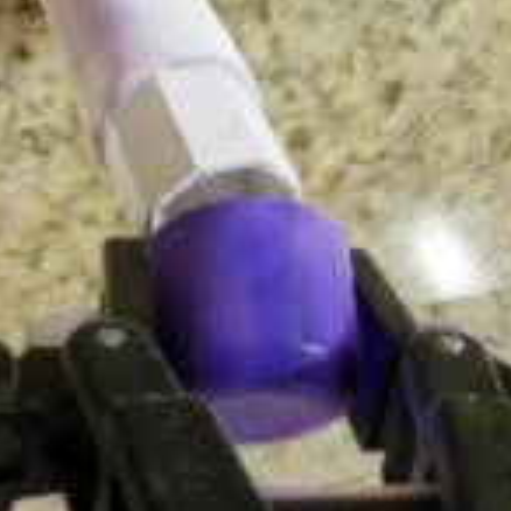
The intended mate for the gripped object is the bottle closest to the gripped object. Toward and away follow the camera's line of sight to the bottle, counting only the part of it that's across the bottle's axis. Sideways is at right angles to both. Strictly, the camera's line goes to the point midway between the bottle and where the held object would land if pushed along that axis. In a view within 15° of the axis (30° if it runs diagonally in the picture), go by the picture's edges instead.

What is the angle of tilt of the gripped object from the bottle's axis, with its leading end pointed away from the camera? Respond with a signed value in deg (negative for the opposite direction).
-6
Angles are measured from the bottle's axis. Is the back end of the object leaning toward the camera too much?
No
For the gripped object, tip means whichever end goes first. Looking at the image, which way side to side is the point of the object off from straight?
Right
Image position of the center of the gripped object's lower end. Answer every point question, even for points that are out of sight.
[243, 249]
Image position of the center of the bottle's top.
[222, 224]
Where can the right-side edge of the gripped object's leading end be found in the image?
[345, 230]
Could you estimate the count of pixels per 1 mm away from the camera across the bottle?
3.6
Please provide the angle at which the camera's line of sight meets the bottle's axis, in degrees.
51
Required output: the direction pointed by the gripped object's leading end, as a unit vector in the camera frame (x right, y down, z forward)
[0.02, -0.81, 0.58]
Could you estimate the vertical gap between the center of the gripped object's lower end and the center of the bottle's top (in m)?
0.006
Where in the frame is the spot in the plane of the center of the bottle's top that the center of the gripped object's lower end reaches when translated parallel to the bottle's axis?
[231, 223]
